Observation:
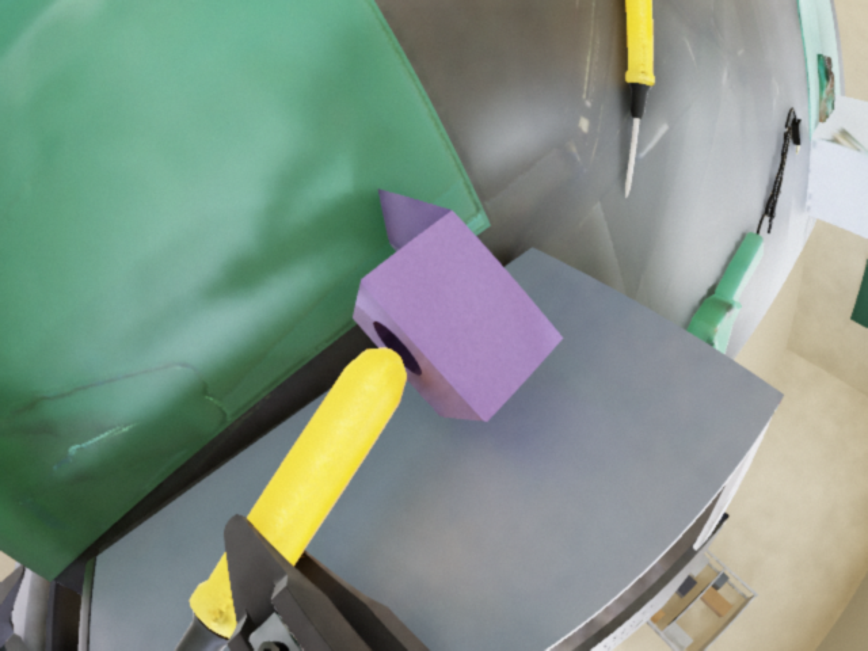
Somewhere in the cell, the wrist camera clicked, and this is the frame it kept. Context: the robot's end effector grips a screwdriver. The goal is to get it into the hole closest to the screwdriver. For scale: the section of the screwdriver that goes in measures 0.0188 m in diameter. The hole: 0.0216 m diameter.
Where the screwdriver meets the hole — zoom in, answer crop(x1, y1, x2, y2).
crop(200, 240, 520, 560)
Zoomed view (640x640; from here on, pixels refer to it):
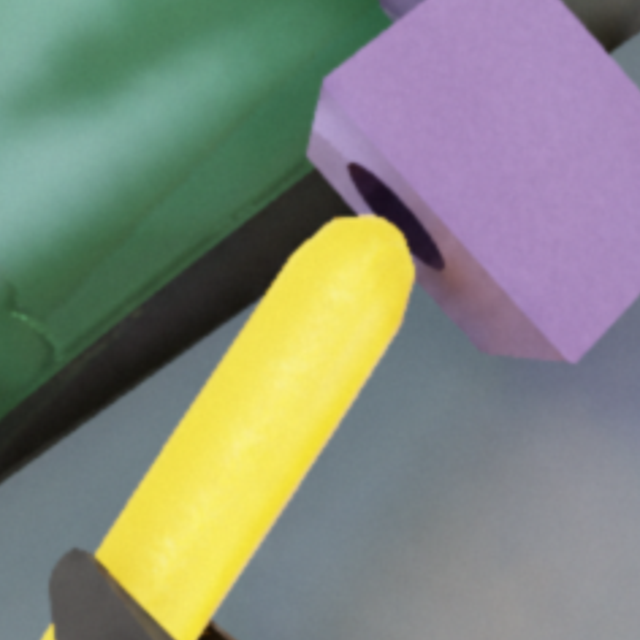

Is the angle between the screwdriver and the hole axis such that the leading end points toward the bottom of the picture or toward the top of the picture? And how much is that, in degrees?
13° up

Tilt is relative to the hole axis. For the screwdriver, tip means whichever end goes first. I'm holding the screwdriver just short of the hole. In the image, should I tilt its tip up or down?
Down

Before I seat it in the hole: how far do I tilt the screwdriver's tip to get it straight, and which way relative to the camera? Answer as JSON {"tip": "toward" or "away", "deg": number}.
{"tip": "toward", "deg": 10}

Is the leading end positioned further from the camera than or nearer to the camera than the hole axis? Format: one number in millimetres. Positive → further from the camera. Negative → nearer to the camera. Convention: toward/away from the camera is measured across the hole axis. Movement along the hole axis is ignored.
-0.1
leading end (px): [386, 229]
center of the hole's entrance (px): [395, 217]
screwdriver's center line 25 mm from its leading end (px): [293, 365]
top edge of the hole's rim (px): [347, 163]
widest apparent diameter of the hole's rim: 143 px
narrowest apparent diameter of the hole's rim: 30 px
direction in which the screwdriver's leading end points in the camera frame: [0.49, -0.74, 0.46]
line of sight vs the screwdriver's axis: 70°
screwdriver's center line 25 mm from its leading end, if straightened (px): [262, 340]
